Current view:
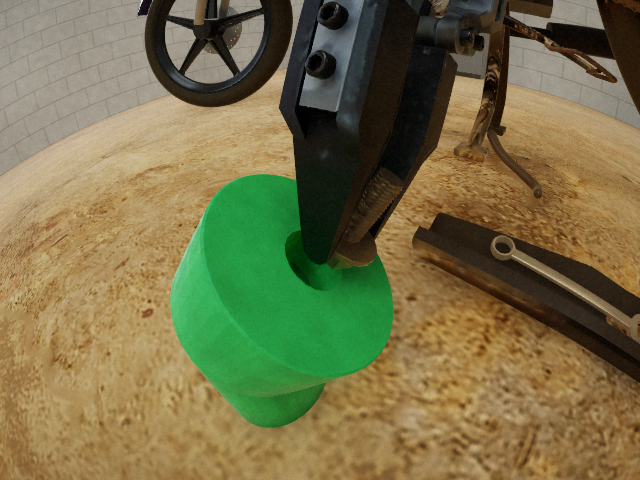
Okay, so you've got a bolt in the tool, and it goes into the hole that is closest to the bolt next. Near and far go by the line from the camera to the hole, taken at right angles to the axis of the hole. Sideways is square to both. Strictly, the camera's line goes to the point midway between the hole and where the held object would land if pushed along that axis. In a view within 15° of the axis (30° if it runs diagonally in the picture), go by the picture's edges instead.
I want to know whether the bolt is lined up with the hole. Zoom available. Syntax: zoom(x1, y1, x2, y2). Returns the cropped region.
zoom(260, 120, 480, 340)
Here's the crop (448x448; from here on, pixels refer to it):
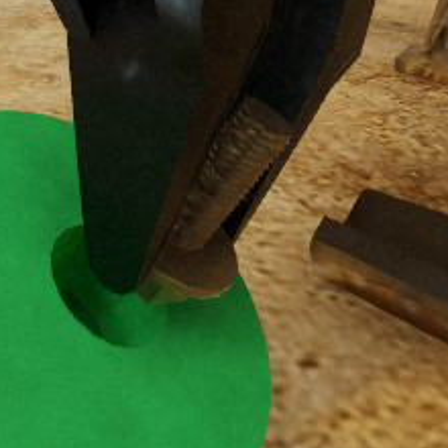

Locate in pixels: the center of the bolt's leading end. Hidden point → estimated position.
(147, 270)

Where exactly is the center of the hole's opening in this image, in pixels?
(112, 283)

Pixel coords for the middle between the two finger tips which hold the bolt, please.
(160, 272)

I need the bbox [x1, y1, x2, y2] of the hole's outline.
[51, 225, 167, 348]

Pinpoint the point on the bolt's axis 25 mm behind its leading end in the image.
(256, 133)

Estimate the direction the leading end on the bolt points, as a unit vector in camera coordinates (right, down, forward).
[-0.48, 0.65, 0.59]

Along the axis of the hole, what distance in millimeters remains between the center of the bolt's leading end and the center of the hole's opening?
7 mm

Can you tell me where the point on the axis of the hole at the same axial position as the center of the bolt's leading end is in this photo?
(140, 259)

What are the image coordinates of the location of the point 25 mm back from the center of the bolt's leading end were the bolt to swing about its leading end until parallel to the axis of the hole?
(281, 156)

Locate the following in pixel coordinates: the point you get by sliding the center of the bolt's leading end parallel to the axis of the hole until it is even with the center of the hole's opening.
(119, 293)

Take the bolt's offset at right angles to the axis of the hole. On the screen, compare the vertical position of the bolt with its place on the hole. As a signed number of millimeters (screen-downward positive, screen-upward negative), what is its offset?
+2 mm

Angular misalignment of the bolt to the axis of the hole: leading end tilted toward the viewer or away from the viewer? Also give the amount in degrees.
away, 1.0°

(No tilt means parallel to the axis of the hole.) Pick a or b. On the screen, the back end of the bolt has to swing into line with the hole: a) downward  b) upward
a

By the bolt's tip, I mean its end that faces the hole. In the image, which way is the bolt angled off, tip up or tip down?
Tip down

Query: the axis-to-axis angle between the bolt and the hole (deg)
8.9°
